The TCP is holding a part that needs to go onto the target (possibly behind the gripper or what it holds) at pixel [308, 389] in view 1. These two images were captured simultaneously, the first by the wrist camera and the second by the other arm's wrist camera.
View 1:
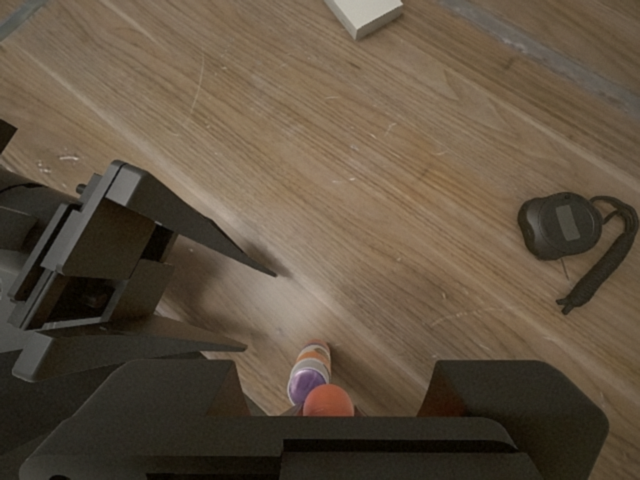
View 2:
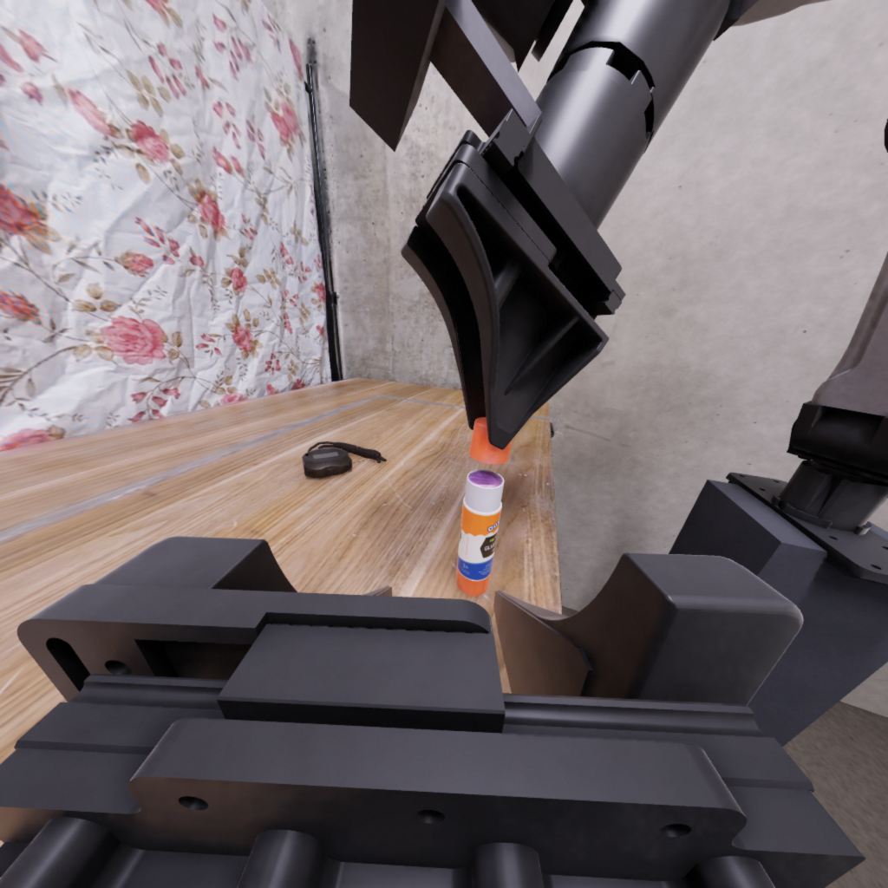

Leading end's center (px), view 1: (328, 409)
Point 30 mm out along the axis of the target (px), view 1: (303, 410)
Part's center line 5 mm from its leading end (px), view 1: (328, 414)
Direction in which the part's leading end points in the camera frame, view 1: [0.02, 0.10, 0.99]
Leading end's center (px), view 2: (488, 456)
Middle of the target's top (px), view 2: (485, 478)
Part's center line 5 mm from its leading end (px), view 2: (489, 449)
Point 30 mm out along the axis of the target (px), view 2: (490, 436)
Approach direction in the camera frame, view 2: [-0.05, 0.92, 0.39]
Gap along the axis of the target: 9.8 mm
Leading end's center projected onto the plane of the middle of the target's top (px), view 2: (486, 468)
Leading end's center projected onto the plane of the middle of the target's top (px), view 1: (328, 402)

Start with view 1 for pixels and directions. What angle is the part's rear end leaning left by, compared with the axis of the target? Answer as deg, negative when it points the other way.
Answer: -1

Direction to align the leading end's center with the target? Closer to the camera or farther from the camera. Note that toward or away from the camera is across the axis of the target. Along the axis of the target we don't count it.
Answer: Closer

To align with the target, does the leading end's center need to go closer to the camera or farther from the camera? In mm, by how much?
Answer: 5.8 mm closer

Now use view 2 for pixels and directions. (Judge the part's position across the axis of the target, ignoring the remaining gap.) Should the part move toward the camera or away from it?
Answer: toward
